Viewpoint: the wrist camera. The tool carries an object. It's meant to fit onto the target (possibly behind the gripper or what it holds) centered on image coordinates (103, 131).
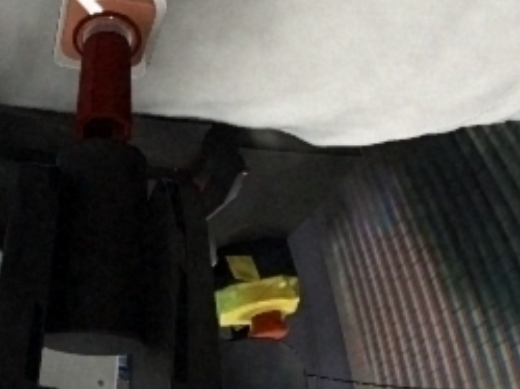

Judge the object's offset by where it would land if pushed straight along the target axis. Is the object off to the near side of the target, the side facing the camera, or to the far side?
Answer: near
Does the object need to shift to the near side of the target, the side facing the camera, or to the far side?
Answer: far
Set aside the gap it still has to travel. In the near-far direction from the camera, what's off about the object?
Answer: It's too near the camera.
